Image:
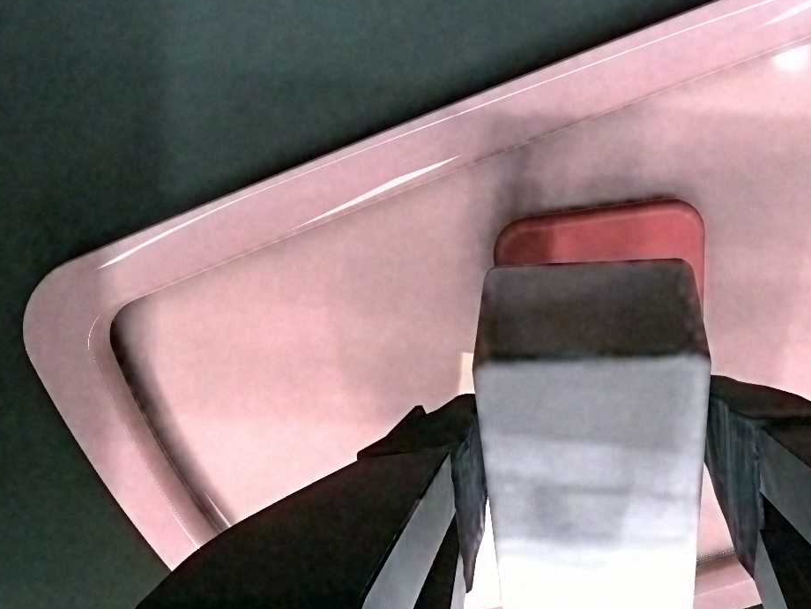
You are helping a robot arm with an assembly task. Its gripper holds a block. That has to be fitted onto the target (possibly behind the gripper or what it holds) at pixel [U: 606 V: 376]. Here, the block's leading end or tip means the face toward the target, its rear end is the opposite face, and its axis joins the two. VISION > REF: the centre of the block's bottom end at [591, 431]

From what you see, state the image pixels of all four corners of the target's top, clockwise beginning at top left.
[488, 227], [708, 199], [702, 496], [524, 519]
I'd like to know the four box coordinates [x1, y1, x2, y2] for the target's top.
[488, 199, 708, 519]
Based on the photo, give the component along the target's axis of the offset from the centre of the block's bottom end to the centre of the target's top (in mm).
37
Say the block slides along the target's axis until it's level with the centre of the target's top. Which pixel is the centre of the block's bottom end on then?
[563, 322]
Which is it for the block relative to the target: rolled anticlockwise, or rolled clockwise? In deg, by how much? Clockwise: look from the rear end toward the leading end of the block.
1° clockwise
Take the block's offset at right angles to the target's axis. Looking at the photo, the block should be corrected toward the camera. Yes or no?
No
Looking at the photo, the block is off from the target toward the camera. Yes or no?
Yes
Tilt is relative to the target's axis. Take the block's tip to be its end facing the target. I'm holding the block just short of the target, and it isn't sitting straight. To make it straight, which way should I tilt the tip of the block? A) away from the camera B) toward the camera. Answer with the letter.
A
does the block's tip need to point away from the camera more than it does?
yes
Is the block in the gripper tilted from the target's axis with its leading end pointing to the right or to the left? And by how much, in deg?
8° right
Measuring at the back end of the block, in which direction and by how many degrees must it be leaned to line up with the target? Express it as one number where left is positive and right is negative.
-8°
